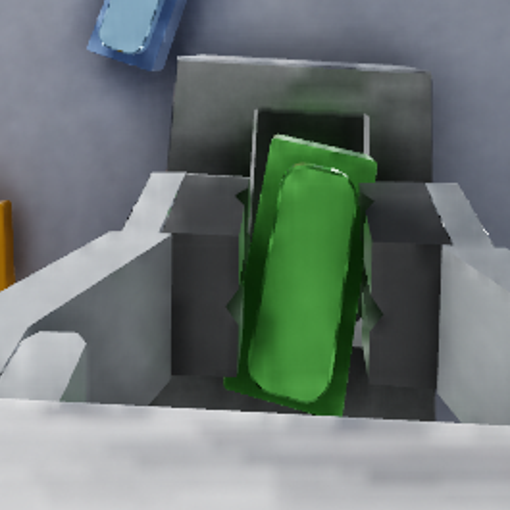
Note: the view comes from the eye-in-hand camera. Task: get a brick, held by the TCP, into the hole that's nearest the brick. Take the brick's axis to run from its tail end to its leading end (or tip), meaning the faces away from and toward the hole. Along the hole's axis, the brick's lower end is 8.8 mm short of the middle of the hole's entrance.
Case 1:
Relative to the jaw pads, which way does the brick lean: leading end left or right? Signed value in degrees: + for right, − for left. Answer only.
1
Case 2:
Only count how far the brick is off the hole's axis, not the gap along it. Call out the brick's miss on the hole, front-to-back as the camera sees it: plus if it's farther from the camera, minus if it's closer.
+1.7 mm
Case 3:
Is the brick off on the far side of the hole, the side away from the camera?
Yes
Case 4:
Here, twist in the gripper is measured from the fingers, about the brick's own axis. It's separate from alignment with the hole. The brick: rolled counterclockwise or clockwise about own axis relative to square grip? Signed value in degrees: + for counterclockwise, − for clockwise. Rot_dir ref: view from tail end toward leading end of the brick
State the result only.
-10
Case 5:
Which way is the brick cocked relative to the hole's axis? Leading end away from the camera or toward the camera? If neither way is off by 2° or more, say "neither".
away
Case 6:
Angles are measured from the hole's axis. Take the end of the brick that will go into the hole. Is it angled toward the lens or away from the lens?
Away from the lens
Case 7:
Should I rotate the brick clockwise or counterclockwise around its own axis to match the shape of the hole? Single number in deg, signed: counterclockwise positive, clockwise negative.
9
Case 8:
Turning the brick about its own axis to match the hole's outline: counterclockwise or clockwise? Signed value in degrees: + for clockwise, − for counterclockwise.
-9
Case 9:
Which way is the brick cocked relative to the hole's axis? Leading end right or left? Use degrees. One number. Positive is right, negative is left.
0
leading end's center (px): (303, 251)
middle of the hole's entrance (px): (307, 221)
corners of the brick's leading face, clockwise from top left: (274, 133), (370, 155), (337, 386), (229, 356)
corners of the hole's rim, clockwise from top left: (254, 107), (369, 114), (366, 347), (241, 337)
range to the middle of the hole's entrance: 10.8 cm
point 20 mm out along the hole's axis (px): (310, 267)
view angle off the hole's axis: 16°
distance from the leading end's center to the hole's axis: 1.9 mm
